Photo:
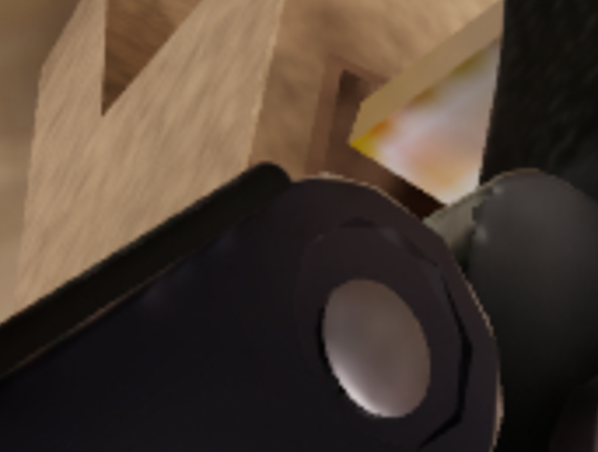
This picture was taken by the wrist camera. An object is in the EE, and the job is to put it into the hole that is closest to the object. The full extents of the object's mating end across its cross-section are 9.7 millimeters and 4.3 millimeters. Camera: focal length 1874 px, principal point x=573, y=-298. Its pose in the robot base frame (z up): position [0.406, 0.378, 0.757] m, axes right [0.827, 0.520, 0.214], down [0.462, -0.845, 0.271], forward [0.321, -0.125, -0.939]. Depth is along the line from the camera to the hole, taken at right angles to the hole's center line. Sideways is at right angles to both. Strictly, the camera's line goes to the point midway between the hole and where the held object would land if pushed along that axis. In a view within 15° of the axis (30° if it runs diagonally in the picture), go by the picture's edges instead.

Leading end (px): x=403, y=159
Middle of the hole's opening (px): x=419, y=159
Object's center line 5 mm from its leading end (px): x=446, y=128
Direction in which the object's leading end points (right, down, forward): [-0.65, 0.56, 0.51]
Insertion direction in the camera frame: [-0.56, 0.61, 0.56]
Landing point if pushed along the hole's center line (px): x=378, y=182
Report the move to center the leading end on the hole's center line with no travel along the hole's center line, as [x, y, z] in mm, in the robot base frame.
[3.0, 1.7, -3.0]
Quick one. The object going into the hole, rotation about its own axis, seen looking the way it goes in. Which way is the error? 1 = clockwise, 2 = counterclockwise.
1
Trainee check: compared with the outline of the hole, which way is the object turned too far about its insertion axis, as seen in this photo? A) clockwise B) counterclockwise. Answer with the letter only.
A
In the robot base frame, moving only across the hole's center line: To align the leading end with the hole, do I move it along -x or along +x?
+x
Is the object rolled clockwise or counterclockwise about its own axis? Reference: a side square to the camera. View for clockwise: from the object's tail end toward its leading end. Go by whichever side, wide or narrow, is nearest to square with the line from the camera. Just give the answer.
Counterclockwise
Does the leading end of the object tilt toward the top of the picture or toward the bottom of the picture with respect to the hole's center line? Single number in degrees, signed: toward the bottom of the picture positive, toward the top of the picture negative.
-6
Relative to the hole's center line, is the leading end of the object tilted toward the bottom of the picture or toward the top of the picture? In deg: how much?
6° up
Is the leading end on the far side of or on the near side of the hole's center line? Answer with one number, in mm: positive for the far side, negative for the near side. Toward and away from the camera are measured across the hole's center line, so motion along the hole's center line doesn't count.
-4.5
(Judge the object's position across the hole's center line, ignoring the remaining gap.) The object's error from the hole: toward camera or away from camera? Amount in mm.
Toward camera, 4.5 mm.
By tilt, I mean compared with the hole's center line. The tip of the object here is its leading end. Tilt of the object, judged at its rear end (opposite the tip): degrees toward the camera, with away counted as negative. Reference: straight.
-4°
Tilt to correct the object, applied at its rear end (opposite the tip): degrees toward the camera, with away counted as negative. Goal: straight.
4°
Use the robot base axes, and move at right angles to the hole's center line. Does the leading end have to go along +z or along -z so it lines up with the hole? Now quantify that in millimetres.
3.0 mm -z
